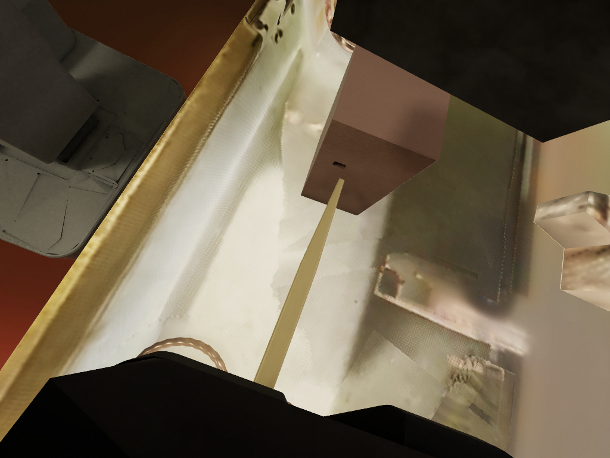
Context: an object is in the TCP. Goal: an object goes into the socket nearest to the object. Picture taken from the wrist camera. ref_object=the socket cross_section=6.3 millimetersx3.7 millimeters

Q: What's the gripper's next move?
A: Tilt the object's back end 4° to the right, pivoting on its leading end. Shift the object 3 mm to the left and 3 mm away from the viewer. Then slide it straight in.
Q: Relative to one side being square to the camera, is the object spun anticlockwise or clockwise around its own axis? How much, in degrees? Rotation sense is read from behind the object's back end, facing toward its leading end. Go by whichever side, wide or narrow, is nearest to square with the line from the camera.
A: Hard to tell from this view: probably between 12° clockwise and 25° anticlockwise. A closer look or another angle would help.
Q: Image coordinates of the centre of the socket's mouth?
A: [339, 165]
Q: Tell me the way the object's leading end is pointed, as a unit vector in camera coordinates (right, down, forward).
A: [0.36, -0.90, 0.26]
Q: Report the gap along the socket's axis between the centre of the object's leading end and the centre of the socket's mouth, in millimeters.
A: 9 mm
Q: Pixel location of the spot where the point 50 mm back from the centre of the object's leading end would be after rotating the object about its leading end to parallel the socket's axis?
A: [309, 288]
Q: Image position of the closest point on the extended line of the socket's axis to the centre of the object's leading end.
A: [334, 181]
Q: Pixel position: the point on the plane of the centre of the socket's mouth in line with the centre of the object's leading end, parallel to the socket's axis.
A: [346, 162]
